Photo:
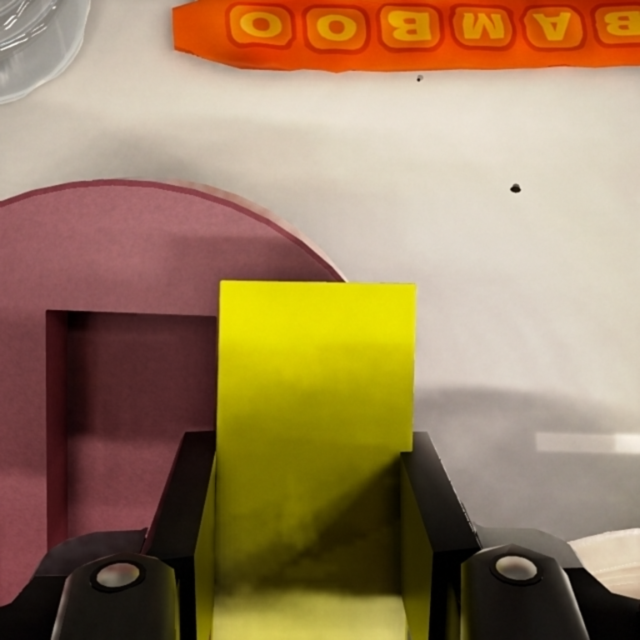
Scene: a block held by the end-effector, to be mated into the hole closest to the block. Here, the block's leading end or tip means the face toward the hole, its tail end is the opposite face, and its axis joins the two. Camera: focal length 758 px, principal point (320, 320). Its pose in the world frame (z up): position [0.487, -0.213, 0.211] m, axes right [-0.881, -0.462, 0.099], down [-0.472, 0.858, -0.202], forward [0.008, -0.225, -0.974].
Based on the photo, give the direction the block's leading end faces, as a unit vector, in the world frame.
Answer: [0.24, -0.51, -0.83]
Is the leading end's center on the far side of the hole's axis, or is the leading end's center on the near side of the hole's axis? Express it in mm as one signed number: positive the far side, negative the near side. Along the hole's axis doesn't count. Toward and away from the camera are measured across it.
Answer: -15.9
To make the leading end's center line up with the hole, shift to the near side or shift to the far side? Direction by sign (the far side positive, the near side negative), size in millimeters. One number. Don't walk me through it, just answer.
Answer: 15.9
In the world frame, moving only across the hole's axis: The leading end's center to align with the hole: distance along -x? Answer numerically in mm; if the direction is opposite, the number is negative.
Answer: -24.6
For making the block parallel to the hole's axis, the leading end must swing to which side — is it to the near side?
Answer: no
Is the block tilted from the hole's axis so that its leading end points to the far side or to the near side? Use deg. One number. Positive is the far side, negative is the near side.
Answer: -11
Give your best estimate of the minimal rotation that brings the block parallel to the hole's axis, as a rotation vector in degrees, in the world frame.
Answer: [10, 5, 0]
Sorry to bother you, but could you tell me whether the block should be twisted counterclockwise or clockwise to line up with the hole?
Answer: Clockwise
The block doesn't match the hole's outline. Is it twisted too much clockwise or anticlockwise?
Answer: anticlockwise
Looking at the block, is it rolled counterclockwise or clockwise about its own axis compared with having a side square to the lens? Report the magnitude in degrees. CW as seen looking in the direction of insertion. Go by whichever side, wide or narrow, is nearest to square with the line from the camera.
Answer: 6° clockwise
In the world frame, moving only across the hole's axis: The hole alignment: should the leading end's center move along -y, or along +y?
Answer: +y
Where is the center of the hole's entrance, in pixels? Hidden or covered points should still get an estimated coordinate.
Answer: (129, 472)
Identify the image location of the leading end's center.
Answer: (310, 452)
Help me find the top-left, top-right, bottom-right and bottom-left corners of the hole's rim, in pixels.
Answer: (44, 308), (216, 316), (206, 620), (47, 617)
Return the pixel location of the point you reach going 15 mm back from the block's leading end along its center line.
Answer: (315, 507)
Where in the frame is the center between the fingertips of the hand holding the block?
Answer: (310, 486)
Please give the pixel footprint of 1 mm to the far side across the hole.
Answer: 5.0
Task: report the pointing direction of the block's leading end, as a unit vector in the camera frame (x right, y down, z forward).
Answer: [-0.06, -0.38, 0.92]
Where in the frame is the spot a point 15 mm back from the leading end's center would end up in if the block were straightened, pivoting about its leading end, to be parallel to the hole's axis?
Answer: (316, 490)
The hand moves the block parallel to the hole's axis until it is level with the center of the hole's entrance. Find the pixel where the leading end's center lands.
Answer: (305, 419)
